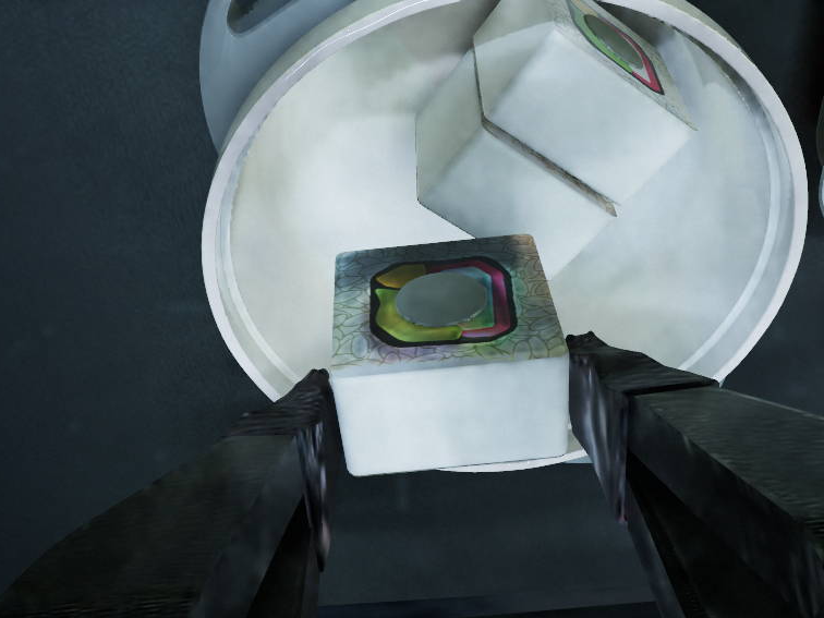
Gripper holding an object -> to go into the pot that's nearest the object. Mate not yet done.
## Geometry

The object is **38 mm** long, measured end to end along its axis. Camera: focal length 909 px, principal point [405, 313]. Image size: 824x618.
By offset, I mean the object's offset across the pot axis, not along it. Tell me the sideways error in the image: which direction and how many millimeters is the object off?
Left, 12.9 mm
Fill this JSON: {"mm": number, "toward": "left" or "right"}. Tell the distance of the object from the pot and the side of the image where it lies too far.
{"mm": 12.9, "toward": "left"}
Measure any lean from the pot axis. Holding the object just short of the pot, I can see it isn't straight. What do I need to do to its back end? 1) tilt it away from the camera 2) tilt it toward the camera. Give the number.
1
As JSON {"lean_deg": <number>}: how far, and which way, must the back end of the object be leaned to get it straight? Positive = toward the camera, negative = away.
{"lean_deg": -4}
